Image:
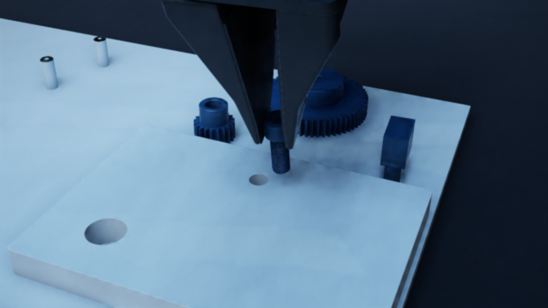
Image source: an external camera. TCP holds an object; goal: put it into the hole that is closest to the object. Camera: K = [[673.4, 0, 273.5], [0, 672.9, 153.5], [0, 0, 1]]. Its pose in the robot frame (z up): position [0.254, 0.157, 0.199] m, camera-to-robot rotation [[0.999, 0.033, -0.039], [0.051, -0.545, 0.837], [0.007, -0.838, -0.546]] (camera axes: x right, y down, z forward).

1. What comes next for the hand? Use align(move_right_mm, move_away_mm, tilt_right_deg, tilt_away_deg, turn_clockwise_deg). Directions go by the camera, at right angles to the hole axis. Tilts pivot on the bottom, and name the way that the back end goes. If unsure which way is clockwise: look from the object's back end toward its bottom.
align(-10.1, 5.1, 4, 8, 0)
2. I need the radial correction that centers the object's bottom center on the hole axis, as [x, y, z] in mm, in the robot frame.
[-10.3, 4.5, 0.0]
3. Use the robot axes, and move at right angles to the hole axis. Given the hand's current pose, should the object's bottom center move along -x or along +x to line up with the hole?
-x
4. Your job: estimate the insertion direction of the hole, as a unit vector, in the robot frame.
[0.00, 0.00, -1.00]
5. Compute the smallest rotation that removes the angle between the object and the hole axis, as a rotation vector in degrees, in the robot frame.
[-8, 3, 0]
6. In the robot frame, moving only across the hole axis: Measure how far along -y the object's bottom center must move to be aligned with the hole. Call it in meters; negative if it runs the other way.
-0.0045
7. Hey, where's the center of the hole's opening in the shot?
[258, 179]
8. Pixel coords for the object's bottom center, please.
[281, 167]
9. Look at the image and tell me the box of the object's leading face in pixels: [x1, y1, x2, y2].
[272, 161, 290, 174]
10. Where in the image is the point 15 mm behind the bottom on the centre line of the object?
[279, 142]
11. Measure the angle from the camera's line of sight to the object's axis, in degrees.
48
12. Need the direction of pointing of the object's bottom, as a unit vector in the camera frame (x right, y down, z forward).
[0.06, 0.75, 0.66]
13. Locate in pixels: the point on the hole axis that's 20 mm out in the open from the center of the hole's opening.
[258, 142]
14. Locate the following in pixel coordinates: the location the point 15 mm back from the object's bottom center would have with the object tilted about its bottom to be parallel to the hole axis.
[281, 139]
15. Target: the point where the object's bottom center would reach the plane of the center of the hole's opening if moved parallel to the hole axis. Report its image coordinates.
[281, 186]
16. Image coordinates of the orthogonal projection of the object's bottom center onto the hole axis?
[258, 161]
